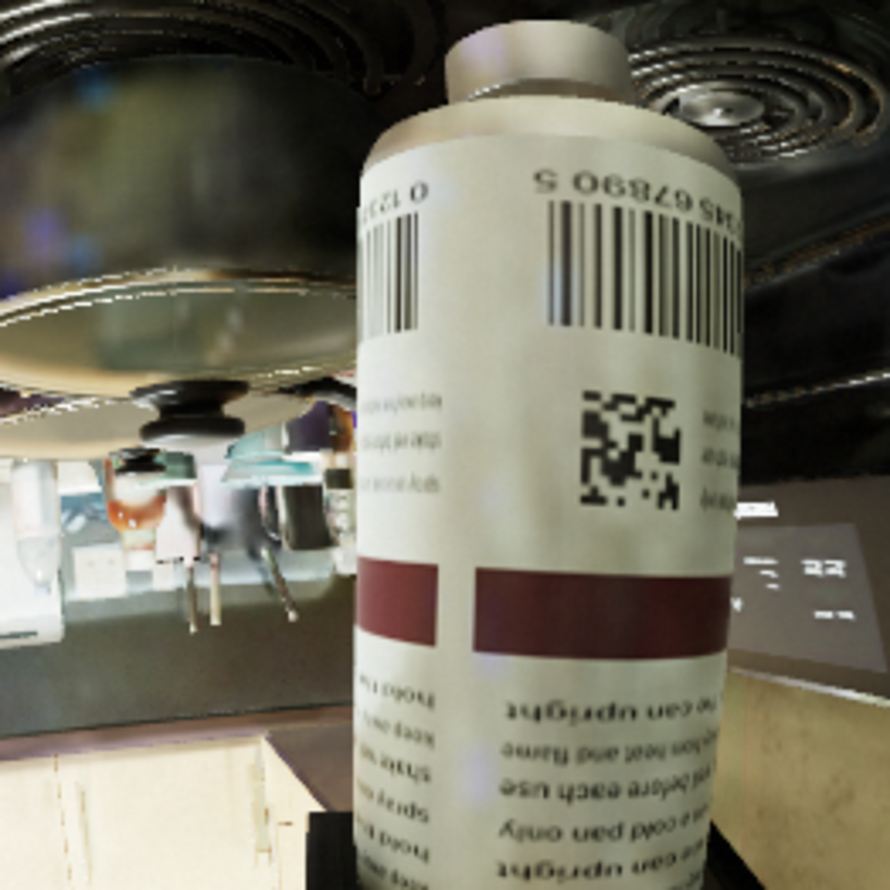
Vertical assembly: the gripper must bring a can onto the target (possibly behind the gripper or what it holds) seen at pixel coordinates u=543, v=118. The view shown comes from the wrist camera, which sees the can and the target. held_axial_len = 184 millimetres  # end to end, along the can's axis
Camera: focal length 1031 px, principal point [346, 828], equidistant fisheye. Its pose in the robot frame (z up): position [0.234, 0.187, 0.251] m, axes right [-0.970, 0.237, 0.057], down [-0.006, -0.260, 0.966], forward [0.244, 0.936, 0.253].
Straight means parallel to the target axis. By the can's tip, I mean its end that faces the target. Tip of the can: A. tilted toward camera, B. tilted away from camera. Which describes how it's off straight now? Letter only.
A
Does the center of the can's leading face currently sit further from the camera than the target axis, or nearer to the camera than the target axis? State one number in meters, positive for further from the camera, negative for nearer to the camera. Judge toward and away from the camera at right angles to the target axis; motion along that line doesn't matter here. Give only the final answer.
+0.0018
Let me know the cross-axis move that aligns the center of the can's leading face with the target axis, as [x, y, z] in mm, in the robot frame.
[0.4, -1.8, 0.0]
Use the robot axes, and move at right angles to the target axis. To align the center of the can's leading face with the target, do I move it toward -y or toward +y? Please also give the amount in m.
-y, 0.0018 m
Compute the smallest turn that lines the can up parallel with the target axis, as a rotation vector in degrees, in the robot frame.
[3, -5, 0]
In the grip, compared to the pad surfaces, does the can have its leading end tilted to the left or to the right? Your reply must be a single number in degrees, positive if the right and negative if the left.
0
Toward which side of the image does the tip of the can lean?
Right
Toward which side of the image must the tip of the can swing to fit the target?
Left
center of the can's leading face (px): [550, 156]
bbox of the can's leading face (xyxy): [371, 93, 730, 203]
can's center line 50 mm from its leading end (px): [547, 496]
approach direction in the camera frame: [-0.06, -0.97, -0.25]
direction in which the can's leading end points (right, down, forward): [0.01, -0.95, -0.32]
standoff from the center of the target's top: 0.0054 m
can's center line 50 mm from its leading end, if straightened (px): [575, 496]
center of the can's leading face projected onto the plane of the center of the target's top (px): [546, 123]
